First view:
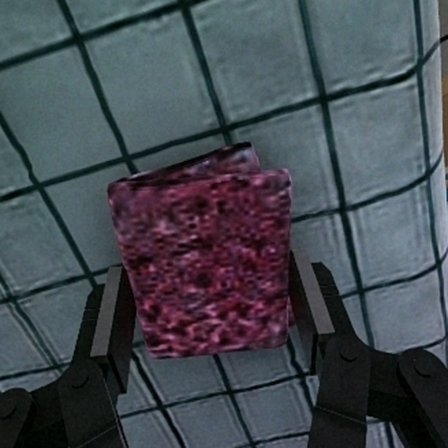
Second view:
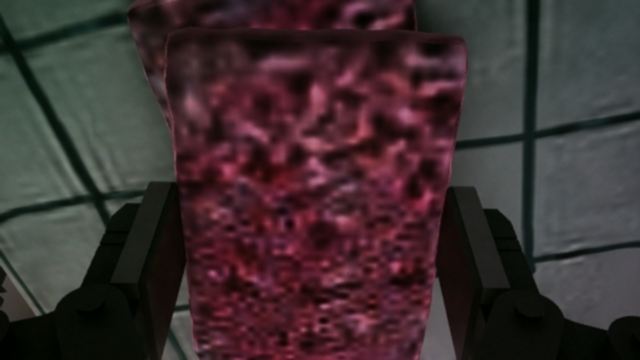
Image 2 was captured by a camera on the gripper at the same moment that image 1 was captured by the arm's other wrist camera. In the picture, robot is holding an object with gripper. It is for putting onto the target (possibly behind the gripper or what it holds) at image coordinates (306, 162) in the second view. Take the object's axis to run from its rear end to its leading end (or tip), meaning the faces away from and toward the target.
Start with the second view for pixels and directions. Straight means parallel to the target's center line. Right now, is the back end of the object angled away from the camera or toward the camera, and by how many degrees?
Toward the camera, 8 degrees

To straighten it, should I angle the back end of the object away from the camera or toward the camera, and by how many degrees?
Away from the camera, 8 degrees

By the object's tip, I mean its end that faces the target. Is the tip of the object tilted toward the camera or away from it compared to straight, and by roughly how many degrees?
Away from the camera, 8°

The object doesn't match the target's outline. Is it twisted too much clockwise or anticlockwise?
clockwise

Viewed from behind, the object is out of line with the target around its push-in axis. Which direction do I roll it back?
Counterclockwise

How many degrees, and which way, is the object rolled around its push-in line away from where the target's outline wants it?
12° clockwise.

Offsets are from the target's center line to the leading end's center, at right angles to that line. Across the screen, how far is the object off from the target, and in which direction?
1.1 mm to the right

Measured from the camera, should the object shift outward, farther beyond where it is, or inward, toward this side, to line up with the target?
Inward

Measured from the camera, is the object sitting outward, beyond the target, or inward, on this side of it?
Outward

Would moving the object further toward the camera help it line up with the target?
Yes
